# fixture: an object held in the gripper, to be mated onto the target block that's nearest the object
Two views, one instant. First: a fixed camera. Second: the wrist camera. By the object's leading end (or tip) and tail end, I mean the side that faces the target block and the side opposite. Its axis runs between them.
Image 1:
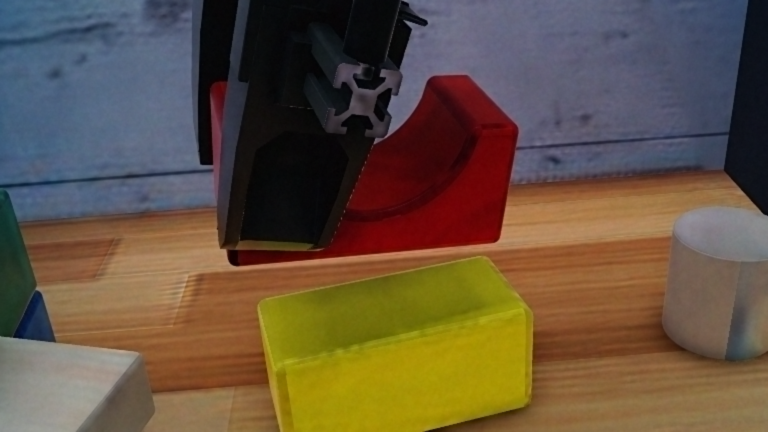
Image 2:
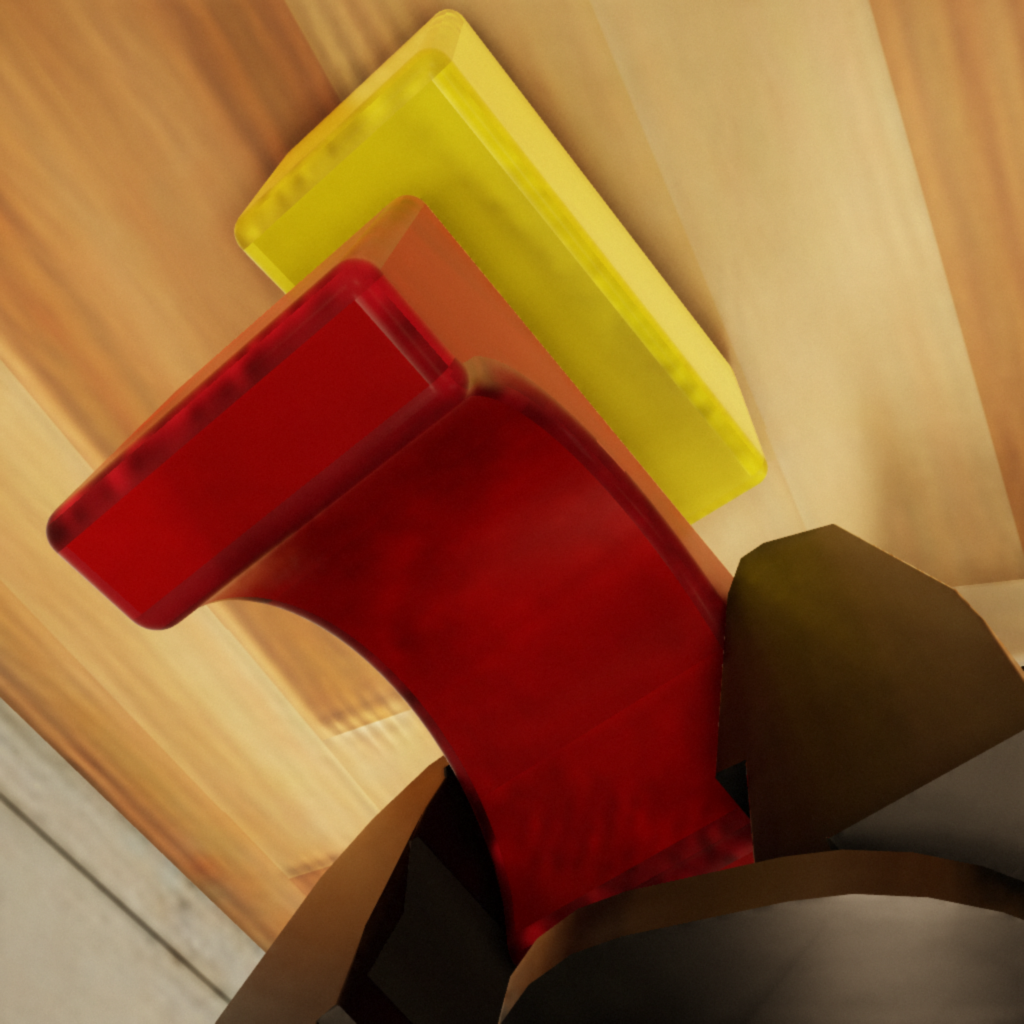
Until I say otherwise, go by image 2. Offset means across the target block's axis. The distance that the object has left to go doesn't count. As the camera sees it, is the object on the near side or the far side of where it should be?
the far side
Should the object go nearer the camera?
Yes
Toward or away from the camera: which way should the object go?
Toward the camera
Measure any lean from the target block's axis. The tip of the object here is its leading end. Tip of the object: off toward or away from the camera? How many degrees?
Away, 9°
